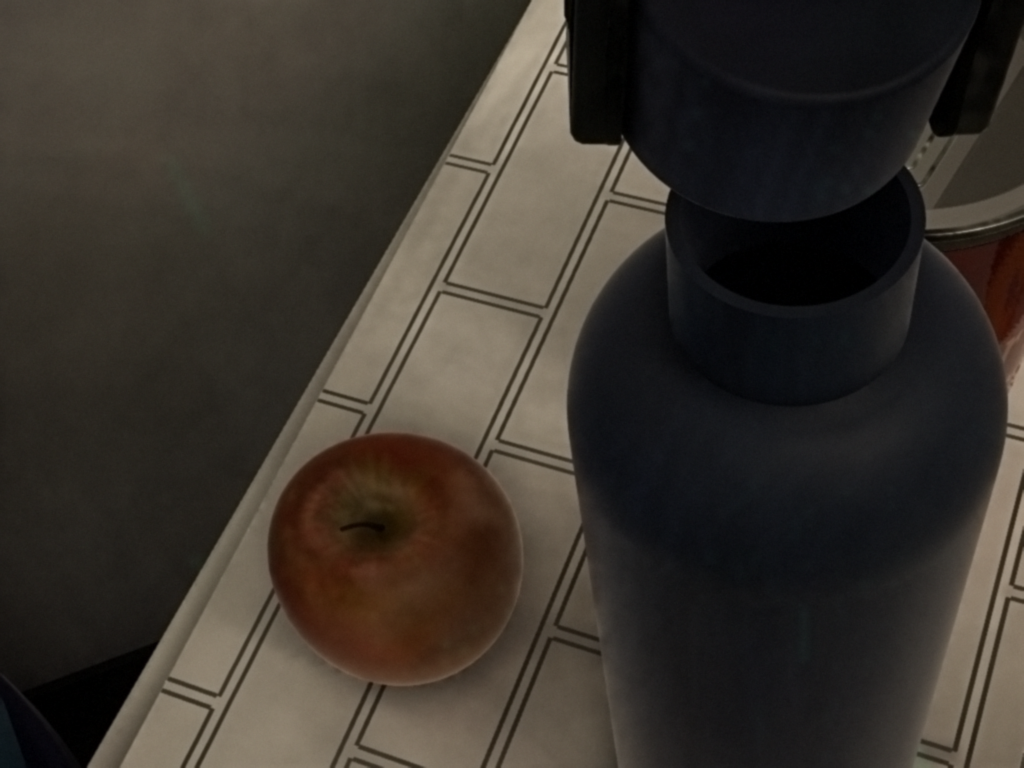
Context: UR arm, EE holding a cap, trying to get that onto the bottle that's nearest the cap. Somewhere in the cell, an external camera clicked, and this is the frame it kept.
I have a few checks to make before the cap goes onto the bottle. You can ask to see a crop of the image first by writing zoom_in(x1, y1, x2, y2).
zoom_in(474, 0, 1024, 550)
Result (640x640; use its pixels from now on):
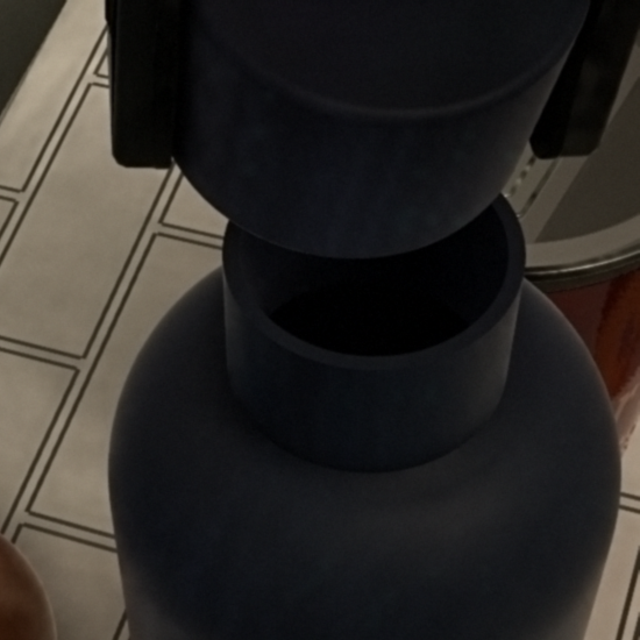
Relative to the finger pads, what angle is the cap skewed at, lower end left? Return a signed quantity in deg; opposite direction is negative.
0
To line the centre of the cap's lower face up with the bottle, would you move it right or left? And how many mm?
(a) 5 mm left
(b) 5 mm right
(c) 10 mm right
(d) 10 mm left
b
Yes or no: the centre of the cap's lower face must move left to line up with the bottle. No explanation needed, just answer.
No
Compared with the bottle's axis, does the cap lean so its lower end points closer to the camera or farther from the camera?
Farther
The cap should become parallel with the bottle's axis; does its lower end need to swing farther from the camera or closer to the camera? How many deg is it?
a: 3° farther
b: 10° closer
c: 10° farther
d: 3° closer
b
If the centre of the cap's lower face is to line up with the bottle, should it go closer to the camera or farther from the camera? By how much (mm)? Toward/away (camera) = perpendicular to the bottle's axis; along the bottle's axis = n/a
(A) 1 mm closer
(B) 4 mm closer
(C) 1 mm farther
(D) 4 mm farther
B
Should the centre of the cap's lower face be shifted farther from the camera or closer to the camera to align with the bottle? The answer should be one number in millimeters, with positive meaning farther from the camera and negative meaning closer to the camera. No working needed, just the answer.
-4
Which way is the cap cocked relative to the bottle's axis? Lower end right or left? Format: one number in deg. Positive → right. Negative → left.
-8
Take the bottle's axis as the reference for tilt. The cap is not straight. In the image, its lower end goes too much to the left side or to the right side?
left
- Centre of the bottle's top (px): (372, 249)
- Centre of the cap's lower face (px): (339, 98)
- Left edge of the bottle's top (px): (221, 245)
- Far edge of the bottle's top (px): (376, 138)
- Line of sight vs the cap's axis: 35°
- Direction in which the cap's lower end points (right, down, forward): [-0.01, 0.39, 0.92]
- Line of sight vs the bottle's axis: 40°
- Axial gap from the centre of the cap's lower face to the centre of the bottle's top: 21 mm
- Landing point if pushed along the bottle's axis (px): (335, 221)
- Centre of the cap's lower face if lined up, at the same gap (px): (379, 127)
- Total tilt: 13°
